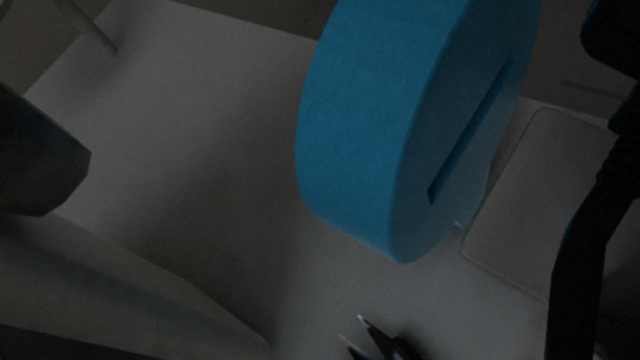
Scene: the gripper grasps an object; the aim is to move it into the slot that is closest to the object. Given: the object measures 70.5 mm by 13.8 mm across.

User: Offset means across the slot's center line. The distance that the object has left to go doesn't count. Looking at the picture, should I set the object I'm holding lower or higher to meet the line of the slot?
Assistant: higher
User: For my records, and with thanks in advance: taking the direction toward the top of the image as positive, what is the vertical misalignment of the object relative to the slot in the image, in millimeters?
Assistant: -17 mm
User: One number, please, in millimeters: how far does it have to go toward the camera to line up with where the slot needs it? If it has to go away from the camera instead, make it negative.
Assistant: +13 mm
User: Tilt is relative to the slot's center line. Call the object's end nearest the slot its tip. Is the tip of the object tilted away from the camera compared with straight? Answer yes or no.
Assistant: no
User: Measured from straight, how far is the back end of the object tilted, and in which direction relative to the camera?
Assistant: 9°, away from the camera
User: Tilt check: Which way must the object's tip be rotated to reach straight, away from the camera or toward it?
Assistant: The tip must be rotated 9° away from the camera.
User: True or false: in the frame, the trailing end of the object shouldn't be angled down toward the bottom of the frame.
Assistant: True
